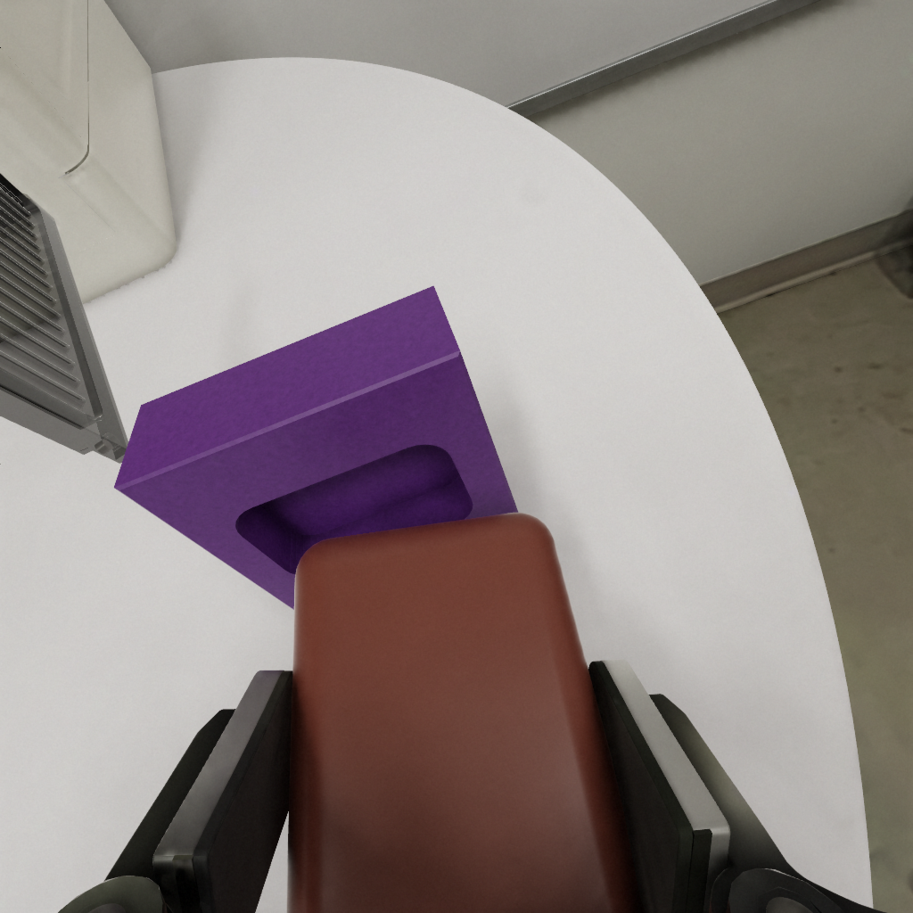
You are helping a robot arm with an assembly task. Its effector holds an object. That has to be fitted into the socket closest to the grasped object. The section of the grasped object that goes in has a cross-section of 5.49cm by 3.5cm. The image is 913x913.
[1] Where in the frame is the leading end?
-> [426, 542]
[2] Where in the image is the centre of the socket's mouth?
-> [361, 517]
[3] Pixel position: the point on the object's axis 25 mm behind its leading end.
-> [439, 654]
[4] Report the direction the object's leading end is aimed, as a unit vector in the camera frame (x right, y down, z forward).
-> [-0.15, -0.85, 0.50]
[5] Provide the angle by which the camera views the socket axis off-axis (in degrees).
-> 53.1
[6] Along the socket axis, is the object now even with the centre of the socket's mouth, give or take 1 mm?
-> no
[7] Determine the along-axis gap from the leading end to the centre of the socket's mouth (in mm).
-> 14.5
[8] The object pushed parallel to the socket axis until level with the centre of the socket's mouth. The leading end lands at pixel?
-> [415, 495]
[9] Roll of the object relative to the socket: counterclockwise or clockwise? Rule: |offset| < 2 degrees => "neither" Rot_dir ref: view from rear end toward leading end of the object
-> clockwise
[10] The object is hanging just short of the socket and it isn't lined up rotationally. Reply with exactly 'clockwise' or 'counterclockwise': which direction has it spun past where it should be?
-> clockwise
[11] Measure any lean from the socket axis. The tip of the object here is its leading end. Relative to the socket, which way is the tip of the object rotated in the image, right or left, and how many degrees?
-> Right, 4.3 degrees
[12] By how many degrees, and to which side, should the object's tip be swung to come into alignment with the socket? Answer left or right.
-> 4.3 degrees, left
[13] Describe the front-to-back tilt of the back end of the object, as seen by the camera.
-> Leaning away from the camera
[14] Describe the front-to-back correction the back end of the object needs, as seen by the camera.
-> Leaning toward the camera
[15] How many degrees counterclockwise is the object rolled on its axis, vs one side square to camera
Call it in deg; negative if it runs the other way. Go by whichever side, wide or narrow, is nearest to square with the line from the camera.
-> 1.3
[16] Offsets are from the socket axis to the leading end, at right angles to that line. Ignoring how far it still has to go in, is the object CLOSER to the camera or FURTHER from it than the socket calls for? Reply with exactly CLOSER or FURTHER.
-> CLOSER
